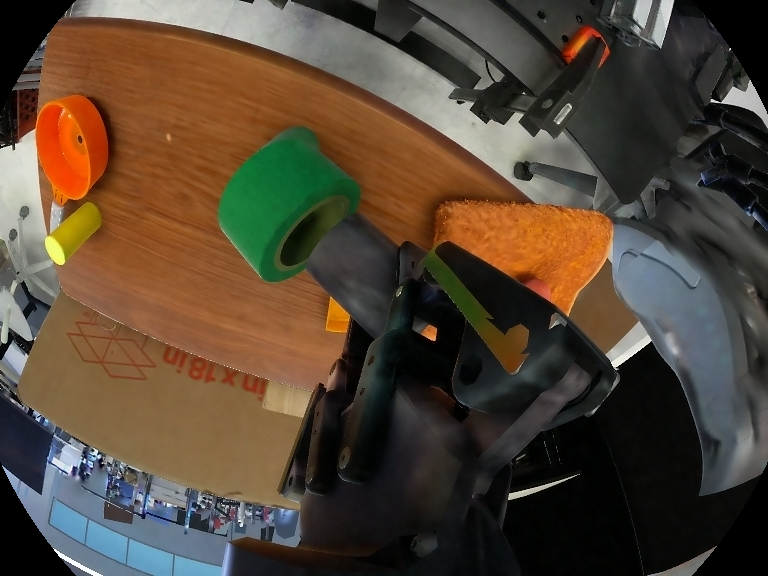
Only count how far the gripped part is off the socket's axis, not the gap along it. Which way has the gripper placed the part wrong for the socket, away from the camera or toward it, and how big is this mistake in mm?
Toward the camera, 2.8 mm.
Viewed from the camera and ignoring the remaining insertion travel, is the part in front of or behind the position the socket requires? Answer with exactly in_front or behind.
in_front
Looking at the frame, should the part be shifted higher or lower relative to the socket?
Lower
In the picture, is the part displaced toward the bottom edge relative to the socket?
No
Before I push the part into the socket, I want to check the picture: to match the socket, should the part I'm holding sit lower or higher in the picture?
lower
